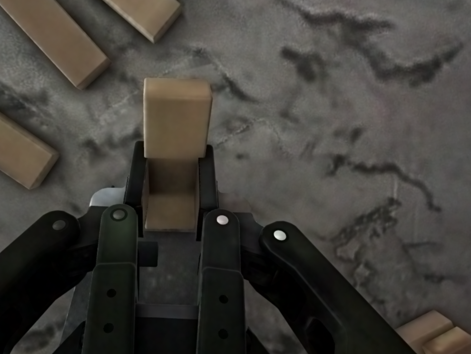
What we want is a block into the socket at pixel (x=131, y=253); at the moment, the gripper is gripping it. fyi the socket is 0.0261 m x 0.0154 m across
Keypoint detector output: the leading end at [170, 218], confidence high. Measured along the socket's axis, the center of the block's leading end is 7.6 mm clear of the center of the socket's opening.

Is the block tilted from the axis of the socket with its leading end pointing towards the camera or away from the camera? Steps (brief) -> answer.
Leading end at [170, 218]
50 mm back along its center line: [174, 140]
If it were straight, that would be at [174, 134]
The difference has a component of 6.3 px towards the camera
At about 1.23 px/mm, that's 6.3 / 1.23 = 5.1 mm
Its back end leans asin(5.1 / 50) = 6° that way, so its leading end points away from the camera
Answer: Away
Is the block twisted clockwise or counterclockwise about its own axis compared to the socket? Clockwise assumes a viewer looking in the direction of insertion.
Counterclockwise
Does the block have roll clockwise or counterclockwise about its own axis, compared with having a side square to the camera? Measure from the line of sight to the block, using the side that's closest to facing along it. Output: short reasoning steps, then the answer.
Across its leading end, its midline runs from [145, 218] to [194, 218]
Square to the camera, that would run from [145, 216] to [194, 219]
So it's rolled about 4° counterclockwise
Answer: Counterclockwise
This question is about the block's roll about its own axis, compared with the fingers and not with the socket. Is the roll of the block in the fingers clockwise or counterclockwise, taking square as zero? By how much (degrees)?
4° counterclockwise
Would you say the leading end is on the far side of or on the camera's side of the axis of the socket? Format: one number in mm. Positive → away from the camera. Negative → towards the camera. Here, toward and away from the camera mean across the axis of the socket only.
15.8
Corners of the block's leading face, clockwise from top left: [145, 207], [193, 207], [195, 229], [145, 229]
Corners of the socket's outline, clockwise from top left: [106, 240], [158, 241], [157, 267], [101, 265]
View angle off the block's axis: 40°
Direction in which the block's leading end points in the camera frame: [-0.06, 0.76, 0.65]
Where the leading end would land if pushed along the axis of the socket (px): [169, 228]
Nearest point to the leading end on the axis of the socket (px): [130, 242]
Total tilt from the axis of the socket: 6°
